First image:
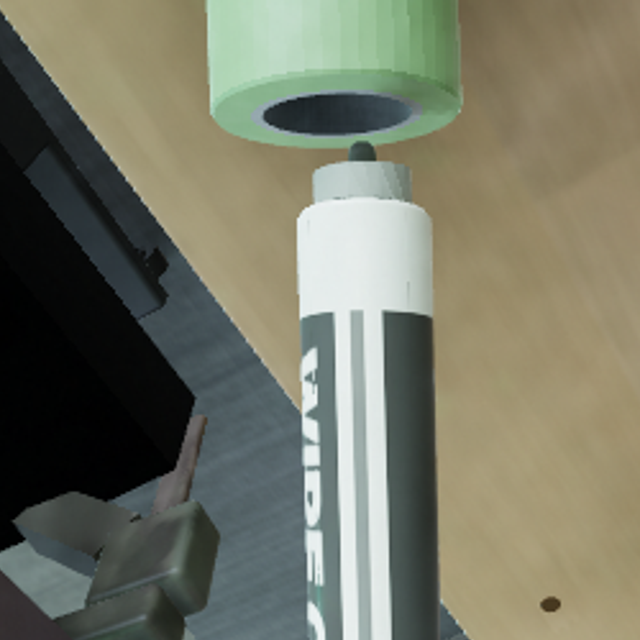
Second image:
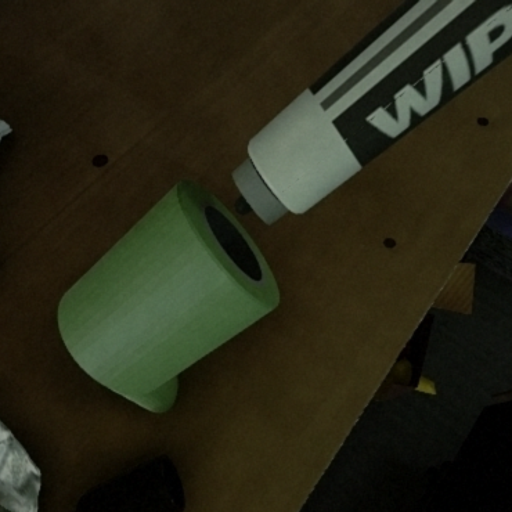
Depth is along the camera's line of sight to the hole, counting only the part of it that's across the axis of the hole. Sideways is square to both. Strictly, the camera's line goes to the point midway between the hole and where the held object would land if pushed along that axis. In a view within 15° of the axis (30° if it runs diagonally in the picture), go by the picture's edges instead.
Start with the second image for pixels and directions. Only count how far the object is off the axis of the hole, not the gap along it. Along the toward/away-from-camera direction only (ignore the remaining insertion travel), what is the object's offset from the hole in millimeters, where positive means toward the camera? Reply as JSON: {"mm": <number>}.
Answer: {"mm": 1.3}

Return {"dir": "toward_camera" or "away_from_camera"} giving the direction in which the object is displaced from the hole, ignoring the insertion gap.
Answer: {"dir": "toward_camera"}

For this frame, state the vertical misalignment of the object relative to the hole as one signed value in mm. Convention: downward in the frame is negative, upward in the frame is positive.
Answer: +4.9 mm
